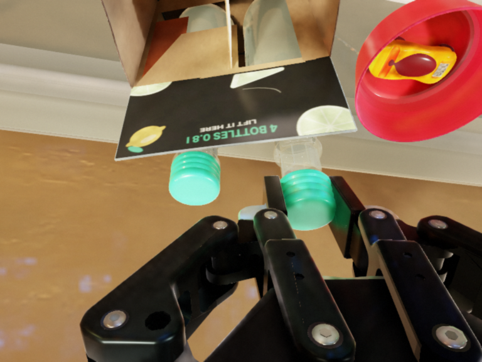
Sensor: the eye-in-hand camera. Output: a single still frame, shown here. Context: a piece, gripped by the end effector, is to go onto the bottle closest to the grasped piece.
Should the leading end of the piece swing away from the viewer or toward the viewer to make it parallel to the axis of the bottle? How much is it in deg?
1 degree toward
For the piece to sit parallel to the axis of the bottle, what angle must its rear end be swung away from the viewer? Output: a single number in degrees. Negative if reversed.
1
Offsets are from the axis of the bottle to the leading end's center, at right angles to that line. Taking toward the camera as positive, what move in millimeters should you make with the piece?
-3 mm
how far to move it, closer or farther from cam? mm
farther, 3 mm
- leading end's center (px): (303, 186)
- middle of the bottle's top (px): (301, 175)
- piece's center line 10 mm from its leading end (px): (306, 203)
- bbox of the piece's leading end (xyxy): [275, 167, 331, 203]
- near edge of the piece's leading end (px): (299, 168)
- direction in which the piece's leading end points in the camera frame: [-0.01, -0.76, 0.65]
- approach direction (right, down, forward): [-0.03, -0.76, 0.65]
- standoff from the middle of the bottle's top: 10 mm
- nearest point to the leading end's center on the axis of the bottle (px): (304, 190)
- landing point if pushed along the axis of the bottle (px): (300, 171)
